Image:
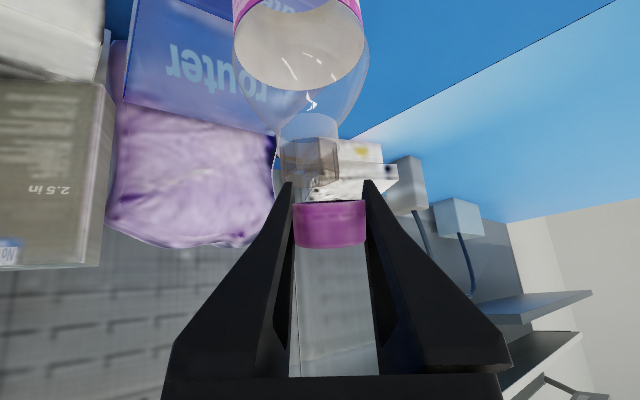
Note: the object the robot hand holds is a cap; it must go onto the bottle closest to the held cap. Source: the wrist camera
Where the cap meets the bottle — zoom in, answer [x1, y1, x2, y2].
[250, 90, 420, 260]
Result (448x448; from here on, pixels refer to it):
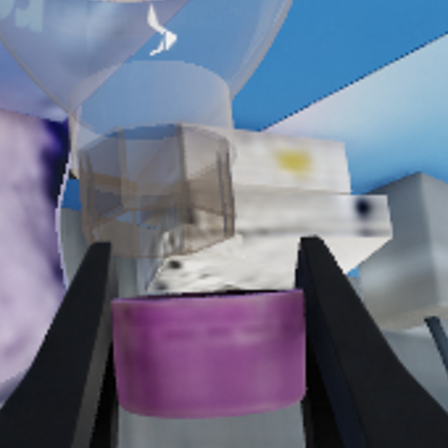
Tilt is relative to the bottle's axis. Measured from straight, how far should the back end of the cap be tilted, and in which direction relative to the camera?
18°, toward the camera
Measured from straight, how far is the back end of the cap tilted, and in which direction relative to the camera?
18°, away from the camera
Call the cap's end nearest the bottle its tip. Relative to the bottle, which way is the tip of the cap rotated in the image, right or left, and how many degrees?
Right, 2 degrees
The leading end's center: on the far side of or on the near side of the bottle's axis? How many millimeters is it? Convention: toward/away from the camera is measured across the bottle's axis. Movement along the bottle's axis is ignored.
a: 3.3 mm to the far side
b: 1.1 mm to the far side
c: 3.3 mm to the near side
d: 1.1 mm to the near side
a
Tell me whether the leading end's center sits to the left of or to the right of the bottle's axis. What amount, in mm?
right, 6.1 mm
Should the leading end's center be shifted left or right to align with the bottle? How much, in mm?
left, 6.1 mm
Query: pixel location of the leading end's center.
[206, 294]
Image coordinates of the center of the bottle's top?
[160, 233]
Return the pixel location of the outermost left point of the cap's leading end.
[109, 299]
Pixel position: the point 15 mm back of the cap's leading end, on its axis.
[211, 390]
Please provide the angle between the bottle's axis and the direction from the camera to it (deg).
70°
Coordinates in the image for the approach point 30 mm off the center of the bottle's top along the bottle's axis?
[177, 428]
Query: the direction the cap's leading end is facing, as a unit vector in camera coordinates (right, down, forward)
[-0.06, -1.00, -0.03]
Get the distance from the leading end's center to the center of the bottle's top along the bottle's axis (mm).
9.4 mm
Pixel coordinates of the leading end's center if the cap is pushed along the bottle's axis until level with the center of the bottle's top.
[200, 237]
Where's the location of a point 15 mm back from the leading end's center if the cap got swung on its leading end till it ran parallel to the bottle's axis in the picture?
[215, 389]
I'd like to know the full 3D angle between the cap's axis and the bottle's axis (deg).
18°
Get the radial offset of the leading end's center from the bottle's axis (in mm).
7.0 mm
